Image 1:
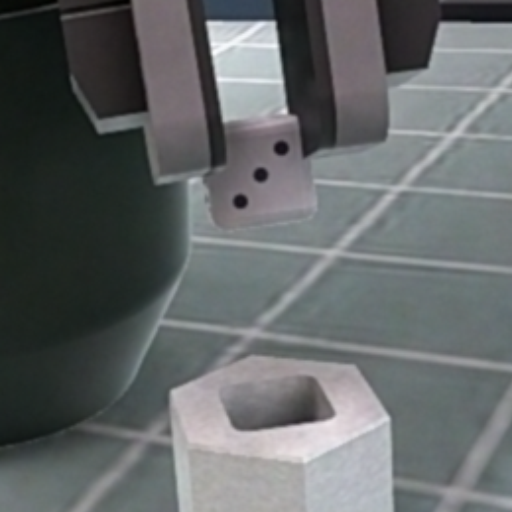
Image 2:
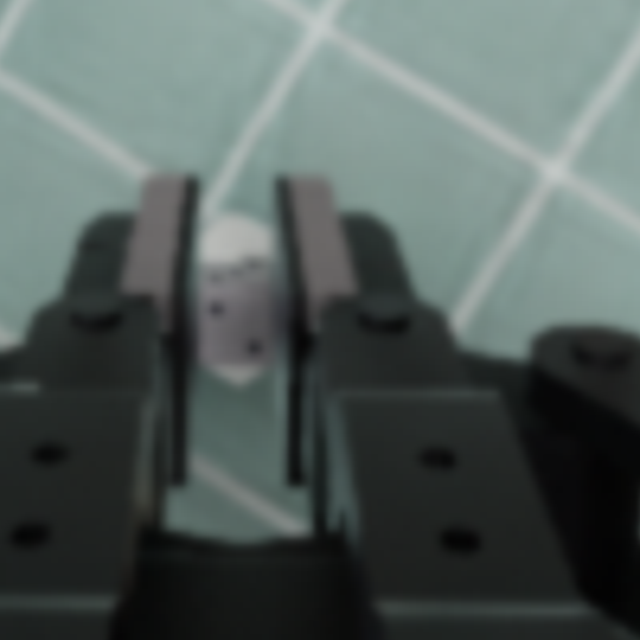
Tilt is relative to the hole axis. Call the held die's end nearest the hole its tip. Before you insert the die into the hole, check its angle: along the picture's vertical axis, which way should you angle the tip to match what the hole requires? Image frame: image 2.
Down
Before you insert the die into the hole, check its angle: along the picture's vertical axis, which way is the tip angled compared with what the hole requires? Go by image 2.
Up
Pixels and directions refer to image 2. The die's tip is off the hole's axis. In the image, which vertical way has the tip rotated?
Up
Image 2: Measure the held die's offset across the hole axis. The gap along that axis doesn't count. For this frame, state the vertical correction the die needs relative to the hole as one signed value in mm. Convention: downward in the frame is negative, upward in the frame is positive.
-1.6 mm
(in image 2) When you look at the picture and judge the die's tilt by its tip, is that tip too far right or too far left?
The tip is too far left.
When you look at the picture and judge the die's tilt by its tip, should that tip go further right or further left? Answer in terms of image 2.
The tip should go further right.
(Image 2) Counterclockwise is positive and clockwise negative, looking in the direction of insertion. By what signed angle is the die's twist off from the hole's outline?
-5°
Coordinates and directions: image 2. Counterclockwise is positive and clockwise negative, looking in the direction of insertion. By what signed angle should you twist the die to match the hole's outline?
+5°
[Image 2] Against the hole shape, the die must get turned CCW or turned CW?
CCW
